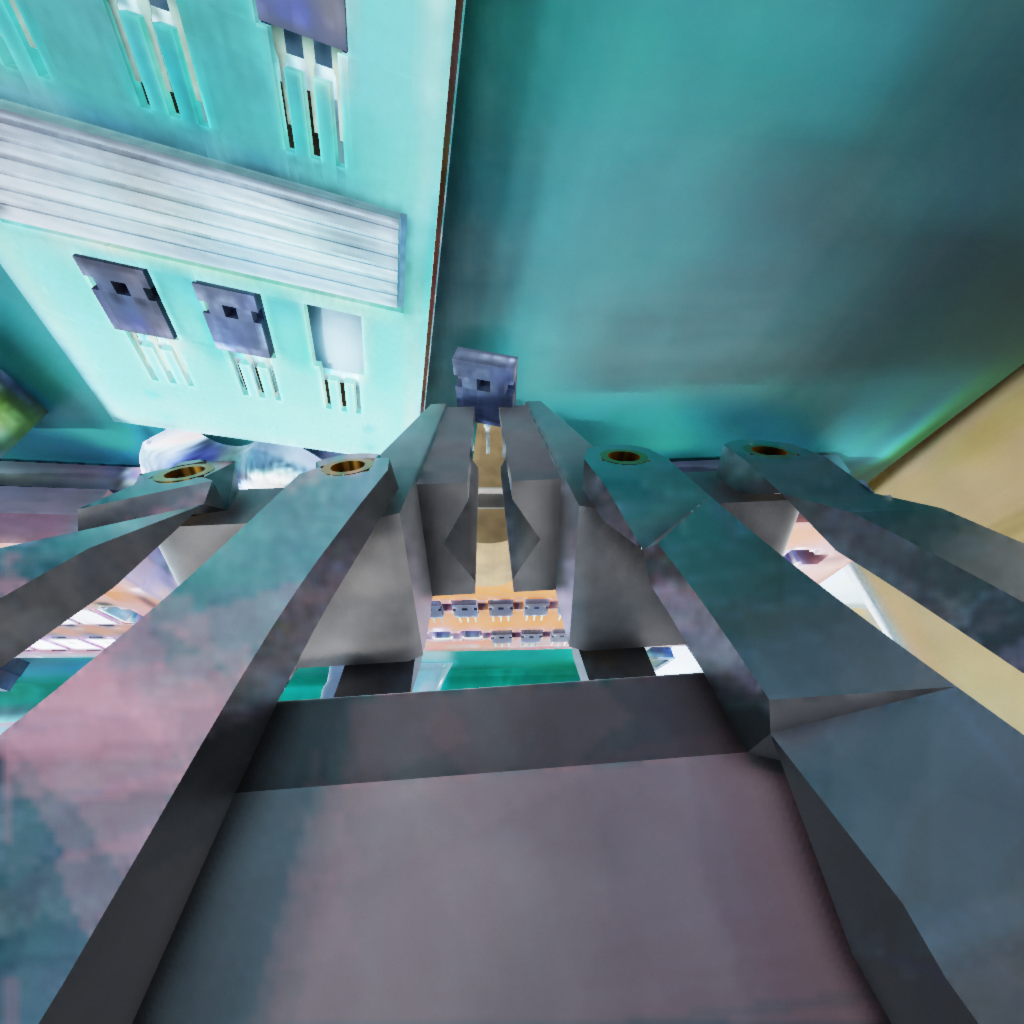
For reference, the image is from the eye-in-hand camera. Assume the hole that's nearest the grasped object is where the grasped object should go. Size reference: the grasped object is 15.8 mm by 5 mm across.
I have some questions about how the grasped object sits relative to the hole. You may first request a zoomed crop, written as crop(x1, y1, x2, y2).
crop(380, 310, 630, 560)
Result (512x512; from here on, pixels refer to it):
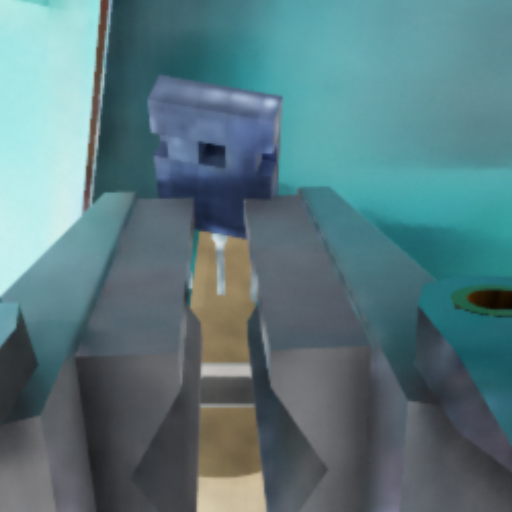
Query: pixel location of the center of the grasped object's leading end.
[221, 293]
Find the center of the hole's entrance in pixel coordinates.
[221, 384]
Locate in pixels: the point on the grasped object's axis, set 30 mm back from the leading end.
[216, 142]
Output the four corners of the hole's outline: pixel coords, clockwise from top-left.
[169, 365], [274, 365], [276, 404], [166, 404]
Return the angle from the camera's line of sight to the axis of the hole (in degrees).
38 degrees
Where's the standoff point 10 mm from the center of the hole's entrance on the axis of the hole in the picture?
[221, 349]
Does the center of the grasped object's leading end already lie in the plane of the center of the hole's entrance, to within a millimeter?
No
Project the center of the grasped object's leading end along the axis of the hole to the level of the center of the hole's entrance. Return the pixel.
[223, 381]
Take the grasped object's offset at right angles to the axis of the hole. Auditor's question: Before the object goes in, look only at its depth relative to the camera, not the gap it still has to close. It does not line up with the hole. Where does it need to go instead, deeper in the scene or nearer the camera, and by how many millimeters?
Nearer the camera, 0.7 mm
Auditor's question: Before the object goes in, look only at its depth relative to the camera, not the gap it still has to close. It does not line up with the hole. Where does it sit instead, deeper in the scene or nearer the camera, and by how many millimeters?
Deeper in the scene, 0.7 mm
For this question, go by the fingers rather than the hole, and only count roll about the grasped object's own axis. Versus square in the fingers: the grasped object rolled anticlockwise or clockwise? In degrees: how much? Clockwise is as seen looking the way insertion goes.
Clockwise, 16 degrees
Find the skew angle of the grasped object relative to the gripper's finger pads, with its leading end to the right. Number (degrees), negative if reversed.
-1
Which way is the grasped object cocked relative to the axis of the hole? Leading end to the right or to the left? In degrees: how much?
0 degrees
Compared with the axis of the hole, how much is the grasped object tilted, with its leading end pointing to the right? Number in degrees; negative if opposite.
0
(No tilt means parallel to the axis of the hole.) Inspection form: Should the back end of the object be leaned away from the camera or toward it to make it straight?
The back end should be leaned 4° away from the camera.
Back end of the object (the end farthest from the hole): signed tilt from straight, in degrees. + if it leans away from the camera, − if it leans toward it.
-4°
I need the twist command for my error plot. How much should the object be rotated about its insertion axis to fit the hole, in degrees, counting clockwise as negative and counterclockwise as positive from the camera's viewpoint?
14°
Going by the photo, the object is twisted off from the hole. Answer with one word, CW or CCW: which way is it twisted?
CW
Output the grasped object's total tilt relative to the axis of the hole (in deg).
4 degrees
